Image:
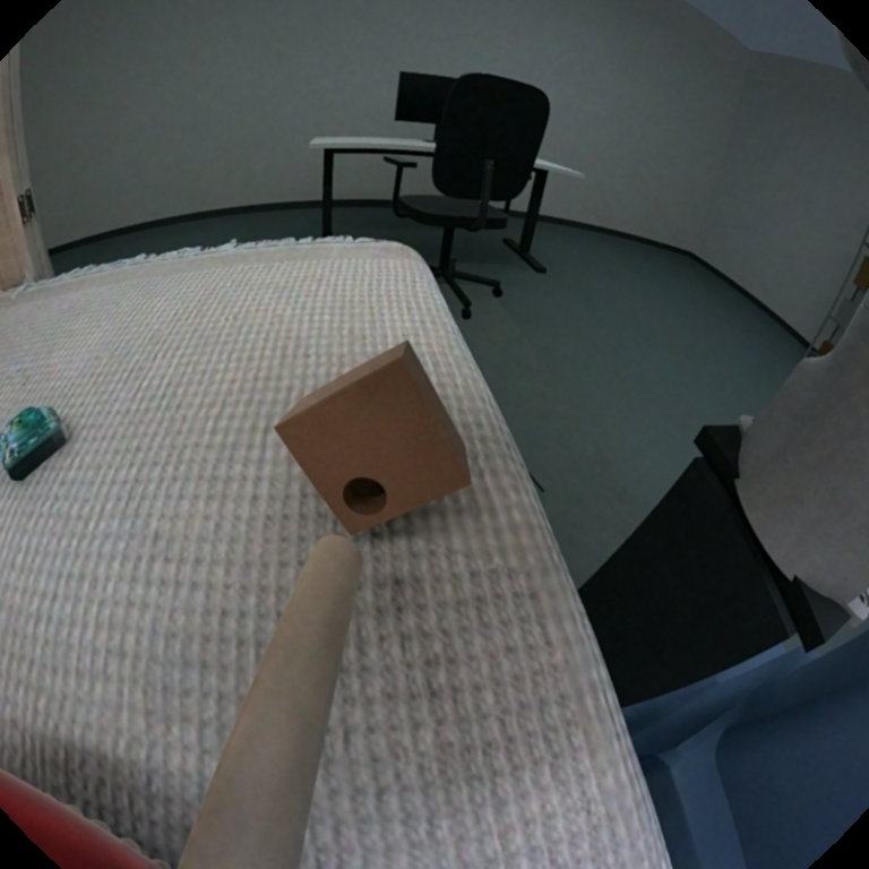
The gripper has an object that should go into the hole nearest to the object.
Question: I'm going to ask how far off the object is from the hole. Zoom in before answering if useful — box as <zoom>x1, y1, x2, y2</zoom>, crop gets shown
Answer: <zoom>150, 380, 480, 710</zoom>
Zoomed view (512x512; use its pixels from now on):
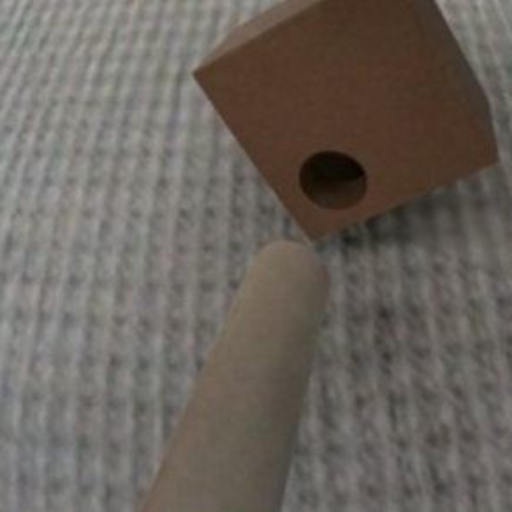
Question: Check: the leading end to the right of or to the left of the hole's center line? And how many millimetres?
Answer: 2.9 mm left
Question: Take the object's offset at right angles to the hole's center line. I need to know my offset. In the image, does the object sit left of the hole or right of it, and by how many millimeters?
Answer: Left of it, 2.9 mm
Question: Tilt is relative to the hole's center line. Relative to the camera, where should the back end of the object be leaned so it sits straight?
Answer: Away from the camera
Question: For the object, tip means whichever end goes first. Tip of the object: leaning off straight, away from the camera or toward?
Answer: Away
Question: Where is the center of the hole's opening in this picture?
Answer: x=333, y=181
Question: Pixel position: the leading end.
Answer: x=292, y=270
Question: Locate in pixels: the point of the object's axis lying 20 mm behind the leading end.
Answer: x=271, y=332
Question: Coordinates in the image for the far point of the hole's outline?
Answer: x=324, y=208
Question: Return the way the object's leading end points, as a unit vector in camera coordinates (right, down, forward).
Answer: [-0.03, -0.25, 0.97]
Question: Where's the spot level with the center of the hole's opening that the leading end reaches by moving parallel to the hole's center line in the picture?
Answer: x=321, y=176
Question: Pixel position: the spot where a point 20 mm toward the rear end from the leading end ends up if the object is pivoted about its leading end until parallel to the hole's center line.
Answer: x=270, y=345
